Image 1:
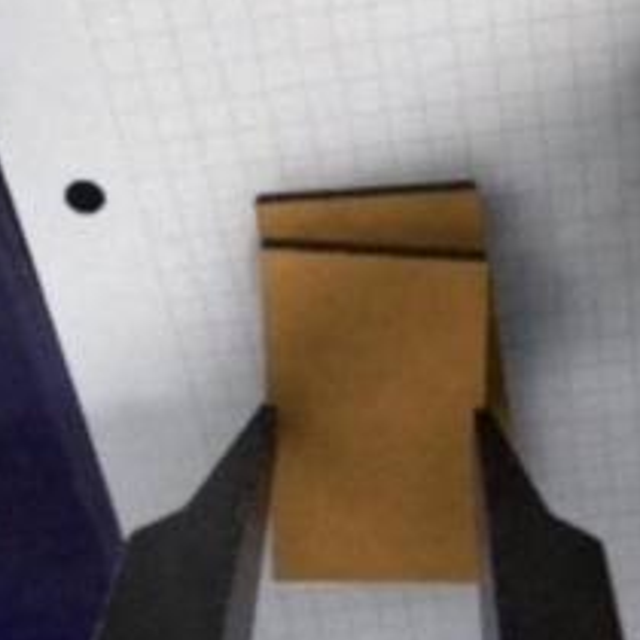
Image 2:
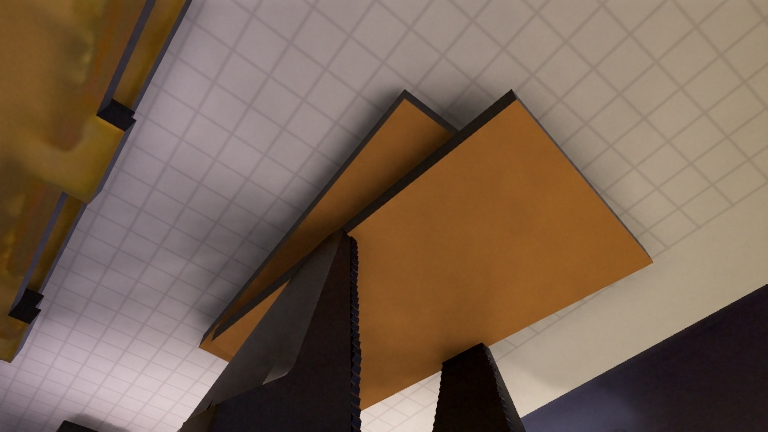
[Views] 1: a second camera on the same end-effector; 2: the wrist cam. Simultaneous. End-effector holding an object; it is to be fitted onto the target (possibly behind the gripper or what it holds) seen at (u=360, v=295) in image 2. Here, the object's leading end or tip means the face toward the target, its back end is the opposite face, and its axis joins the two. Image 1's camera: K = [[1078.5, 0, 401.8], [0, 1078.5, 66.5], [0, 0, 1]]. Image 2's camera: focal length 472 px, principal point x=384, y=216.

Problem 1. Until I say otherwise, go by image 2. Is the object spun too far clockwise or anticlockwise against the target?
clockwise

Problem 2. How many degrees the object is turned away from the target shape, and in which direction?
8° clockwise

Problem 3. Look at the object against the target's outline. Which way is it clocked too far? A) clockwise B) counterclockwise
A

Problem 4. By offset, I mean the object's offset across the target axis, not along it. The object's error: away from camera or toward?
Toward the camera.

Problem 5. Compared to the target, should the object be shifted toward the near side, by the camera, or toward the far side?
Toward the far side, 2.9 mm.

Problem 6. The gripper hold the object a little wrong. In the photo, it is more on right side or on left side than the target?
Right side

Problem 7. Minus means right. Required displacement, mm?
7.0 mm

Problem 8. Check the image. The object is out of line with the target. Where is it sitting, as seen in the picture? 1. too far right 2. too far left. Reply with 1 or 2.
1
